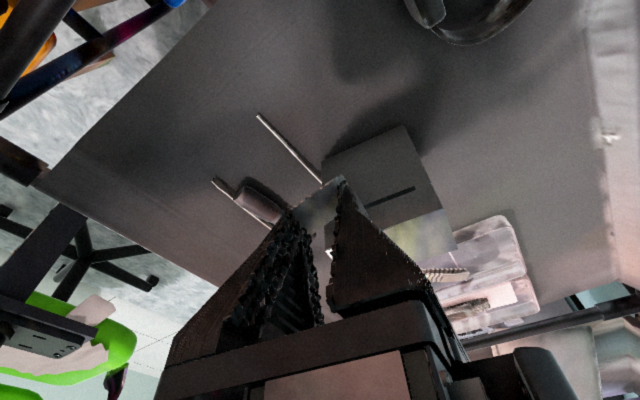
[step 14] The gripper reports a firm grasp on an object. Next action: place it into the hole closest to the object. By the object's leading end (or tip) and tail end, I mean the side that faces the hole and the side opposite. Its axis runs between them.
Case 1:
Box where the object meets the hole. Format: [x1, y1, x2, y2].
[240, 150, 440, 350]
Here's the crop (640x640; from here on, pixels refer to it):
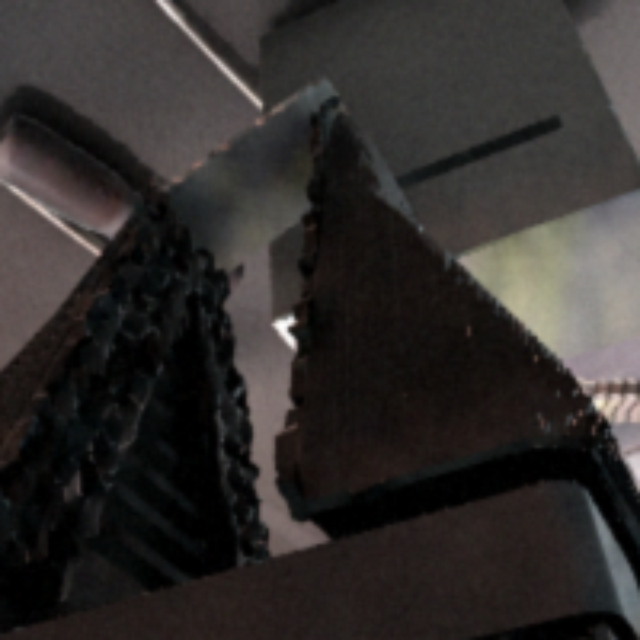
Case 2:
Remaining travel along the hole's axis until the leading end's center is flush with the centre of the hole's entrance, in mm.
19.1 mm
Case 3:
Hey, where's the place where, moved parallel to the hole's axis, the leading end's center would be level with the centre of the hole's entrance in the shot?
(348, 290)
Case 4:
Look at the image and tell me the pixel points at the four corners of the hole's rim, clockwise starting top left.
(385, 181), (559, 113), (565, 126), (388, 194)
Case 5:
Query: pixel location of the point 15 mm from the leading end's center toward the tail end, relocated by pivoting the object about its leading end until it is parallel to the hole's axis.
(251, 158)
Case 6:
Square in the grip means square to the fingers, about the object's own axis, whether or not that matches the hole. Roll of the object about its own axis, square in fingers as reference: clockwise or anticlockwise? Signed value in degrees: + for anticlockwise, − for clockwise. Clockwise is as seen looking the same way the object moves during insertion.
+21
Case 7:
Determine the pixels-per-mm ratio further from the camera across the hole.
4.0
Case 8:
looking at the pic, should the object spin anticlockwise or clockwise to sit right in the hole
clockwise
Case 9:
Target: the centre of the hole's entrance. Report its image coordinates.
(472, 154)
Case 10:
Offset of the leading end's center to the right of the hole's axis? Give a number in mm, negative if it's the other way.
-29.8
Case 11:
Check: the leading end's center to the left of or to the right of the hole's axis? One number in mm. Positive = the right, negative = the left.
-29.8
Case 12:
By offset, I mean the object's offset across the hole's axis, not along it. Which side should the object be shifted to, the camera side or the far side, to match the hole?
The far side, 12.7 mm.
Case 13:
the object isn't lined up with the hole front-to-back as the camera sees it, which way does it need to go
back, away from the camera
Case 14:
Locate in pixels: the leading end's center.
(297, 220)
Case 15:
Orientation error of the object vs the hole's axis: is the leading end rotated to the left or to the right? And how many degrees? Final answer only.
0°
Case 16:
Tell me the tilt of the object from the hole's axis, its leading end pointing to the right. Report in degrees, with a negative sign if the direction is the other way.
0
